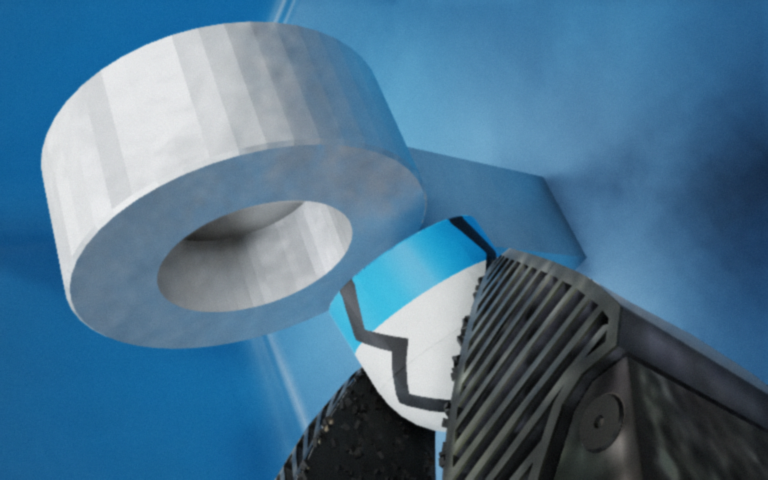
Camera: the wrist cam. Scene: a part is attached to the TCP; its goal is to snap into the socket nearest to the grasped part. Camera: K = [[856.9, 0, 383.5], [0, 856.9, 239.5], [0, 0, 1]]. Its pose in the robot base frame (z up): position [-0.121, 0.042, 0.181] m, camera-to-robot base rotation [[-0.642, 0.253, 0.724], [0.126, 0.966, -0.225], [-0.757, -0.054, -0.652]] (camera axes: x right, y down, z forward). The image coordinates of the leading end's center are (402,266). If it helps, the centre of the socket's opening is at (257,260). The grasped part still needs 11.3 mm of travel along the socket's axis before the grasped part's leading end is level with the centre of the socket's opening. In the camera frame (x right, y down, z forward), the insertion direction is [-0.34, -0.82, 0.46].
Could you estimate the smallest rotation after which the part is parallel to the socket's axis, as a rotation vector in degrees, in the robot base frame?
[15, 5, 0]

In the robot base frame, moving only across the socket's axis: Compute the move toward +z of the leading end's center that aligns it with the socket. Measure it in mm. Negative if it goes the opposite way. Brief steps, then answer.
Move to the right ≈ -21.2 mm, along [-0.64, -0.23, -0.73]
Move further from the camera ≈ 2.5 mm, along [0.69, 0.25, -0.68]
z: -21.2 × -0.73 + 2.5 × -0.68 = 13.8 mm
Answer: 13.8

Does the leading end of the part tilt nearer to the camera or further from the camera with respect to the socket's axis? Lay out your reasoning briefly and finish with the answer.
If it were straight, the part would be seen about 65° from end-on
It's seen about 77° from end-on
Its tail end leans 77 - 65 = 12° further from the camera, so its leading end points nearer to the camera
Answer: Nearer

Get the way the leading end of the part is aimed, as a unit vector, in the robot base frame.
[0.33, -0.90, 0.27]

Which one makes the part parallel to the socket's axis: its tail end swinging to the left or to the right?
Left

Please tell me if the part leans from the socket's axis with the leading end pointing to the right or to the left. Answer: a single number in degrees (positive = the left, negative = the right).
12

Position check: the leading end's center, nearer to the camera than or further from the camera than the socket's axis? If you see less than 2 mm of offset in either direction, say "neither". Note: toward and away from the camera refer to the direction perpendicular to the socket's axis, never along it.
Nearer

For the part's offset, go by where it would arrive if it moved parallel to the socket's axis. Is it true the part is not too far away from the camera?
Yes
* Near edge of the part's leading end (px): (403,239)
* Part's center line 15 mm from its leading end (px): (455,346)
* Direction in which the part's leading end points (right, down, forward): [-0.53, -0.80, 0.27]
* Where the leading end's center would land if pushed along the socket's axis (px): (377,208)
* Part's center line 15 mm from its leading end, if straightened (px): (437,351)
